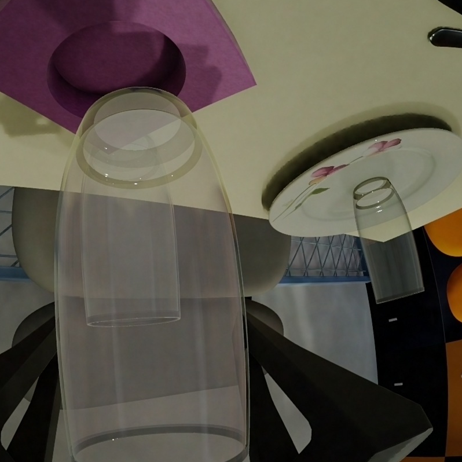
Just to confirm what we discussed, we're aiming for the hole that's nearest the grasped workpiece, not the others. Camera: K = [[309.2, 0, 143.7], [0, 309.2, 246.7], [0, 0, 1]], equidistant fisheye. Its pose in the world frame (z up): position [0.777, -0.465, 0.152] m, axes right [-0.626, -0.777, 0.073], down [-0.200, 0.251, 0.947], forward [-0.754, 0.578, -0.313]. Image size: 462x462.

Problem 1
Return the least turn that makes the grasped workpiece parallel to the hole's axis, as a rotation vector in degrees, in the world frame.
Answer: [-1, -2, 0]
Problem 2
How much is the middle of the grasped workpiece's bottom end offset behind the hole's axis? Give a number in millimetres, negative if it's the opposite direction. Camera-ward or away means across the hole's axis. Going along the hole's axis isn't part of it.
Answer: 18.5
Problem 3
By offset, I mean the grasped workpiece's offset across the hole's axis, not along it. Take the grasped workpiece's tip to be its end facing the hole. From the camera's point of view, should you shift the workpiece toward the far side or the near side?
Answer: The near side
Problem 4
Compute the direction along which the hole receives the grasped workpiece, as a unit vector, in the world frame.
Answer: [0.00, 0.00, -1.00]
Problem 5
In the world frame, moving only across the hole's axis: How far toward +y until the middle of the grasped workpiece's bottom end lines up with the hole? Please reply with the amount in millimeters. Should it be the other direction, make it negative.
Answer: -5.3
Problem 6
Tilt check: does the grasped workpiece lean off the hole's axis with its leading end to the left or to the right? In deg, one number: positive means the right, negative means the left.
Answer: 1
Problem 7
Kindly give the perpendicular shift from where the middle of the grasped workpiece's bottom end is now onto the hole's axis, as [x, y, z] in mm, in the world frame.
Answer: [19.6, -5.3, 0.0]
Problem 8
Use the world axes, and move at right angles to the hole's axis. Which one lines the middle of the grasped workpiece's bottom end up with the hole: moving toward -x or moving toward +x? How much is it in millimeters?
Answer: +x, 19.6 mm
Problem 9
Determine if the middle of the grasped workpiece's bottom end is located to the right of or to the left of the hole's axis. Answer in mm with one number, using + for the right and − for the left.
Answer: 8.2
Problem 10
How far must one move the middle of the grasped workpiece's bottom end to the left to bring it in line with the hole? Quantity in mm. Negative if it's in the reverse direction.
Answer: 8.2
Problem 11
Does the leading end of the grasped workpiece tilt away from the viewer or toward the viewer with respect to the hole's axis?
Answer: away
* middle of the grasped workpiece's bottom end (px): (137, 124)
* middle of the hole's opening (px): (116, 79)
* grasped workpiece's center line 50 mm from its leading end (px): (144, 221)
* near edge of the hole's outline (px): (111, 21)
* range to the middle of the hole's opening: 14.2 cm
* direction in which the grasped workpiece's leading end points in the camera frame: [-0.06, -0.94, 0.34]
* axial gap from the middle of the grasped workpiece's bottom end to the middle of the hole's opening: 12.1 mm
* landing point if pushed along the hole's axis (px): (135, 106)
